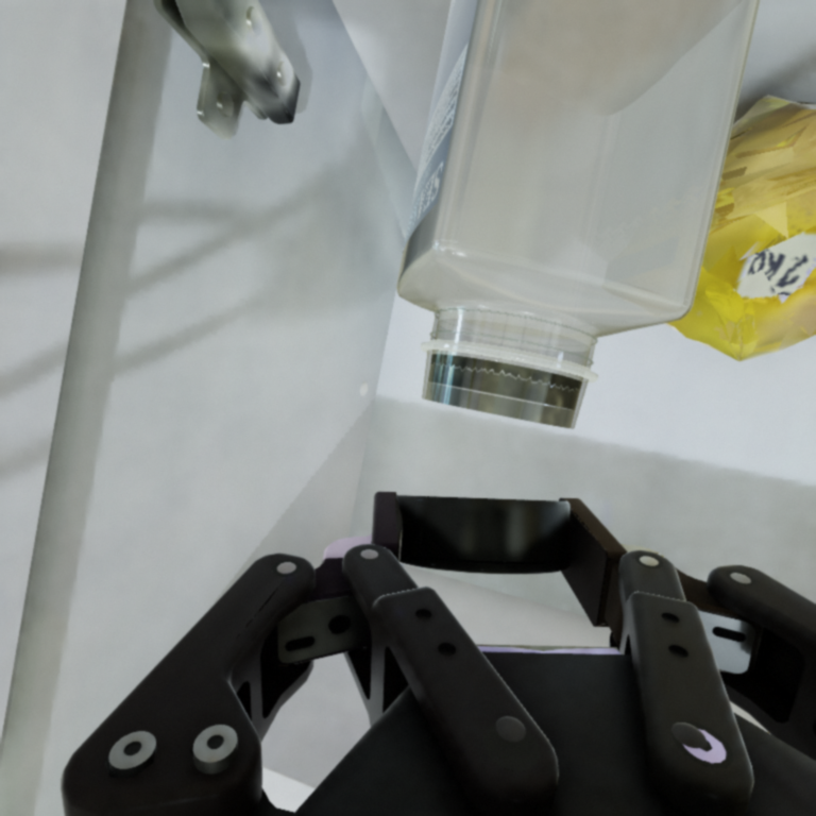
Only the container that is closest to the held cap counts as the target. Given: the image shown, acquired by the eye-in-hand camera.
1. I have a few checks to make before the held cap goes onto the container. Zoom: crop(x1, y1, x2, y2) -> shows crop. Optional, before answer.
crop(390, 300, 680, 590)
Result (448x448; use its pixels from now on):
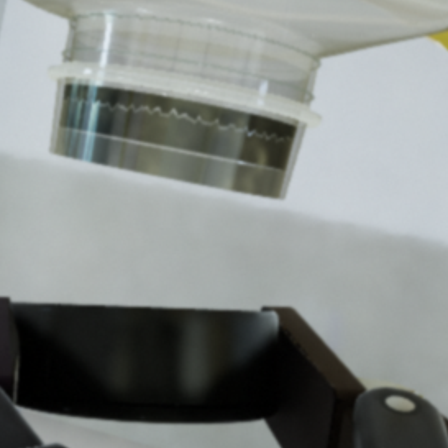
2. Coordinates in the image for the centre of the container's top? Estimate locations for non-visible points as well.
(163, 175)
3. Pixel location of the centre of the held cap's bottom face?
(138, 306)
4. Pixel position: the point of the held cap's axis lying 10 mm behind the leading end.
(137, 356)
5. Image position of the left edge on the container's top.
(49, 152)
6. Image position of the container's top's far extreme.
(164, 173)
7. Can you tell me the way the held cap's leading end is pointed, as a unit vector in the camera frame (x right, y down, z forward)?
[0.04, -0.98, 0.17]
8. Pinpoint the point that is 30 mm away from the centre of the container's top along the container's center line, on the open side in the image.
(135, 316)
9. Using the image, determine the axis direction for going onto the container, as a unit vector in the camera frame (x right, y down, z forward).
[0.19, -0.98, -0.04]
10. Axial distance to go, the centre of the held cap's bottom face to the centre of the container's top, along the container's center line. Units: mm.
27.5 mm
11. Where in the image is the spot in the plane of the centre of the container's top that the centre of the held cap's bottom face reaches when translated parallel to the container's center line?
(165, 175)
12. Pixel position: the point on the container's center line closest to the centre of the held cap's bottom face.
(137, 304)
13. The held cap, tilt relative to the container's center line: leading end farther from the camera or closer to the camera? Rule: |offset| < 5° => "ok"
Farther
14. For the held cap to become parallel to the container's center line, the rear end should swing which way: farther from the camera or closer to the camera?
Farther
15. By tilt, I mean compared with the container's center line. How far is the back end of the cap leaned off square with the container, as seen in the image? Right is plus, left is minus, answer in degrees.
11°
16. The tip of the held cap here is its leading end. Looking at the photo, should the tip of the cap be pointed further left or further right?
It should be pointed further right.
